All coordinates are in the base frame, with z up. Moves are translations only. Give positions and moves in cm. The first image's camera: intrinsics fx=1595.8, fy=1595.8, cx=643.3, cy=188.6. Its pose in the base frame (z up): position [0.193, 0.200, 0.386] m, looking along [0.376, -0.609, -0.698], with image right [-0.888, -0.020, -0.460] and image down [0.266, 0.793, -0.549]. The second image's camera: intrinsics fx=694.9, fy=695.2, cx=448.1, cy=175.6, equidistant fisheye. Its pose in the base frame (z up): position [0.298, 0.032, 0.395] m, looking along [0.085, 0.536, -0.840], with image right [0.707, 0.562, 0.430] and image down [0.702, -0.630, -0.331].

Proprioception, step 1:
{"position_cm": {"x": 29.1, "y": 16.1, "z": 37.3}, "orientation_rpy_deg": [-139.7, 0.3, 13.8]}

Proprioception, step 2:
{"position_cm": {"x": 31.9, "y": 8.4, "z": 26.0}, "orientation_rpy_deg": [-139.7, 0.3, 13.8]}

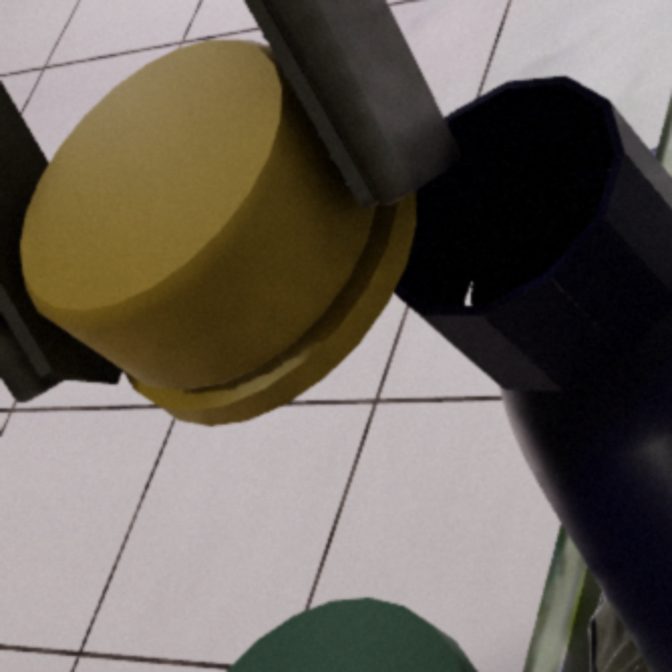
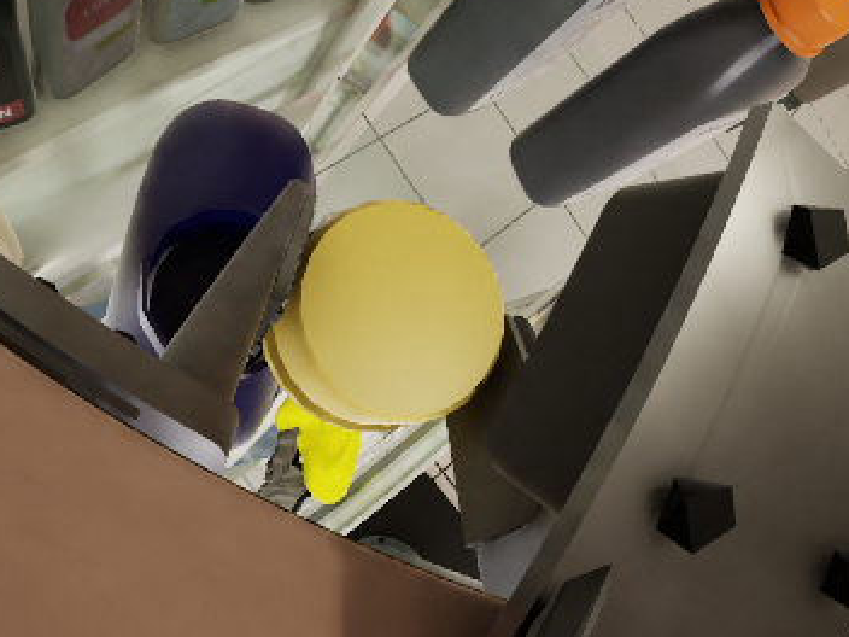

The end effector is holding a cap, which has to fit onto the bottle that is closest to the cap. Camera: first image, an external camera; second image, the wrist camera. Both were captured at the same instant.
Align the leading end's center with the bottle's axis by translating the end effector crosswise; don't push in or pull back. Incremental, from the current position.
{"x": -2.7, "y": -1.2, "z": 0.0}
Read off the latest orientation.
[-139.7, 0.3, 13.8]
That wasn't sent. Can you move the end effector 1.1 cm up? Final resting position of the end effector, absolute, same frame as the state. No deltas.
{"x": 31.9, "y": 8.4, "z": 27.1}
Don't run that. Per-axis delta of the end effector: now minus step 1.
{"x": 2.8, "y": -7.7, "z": -11.3}
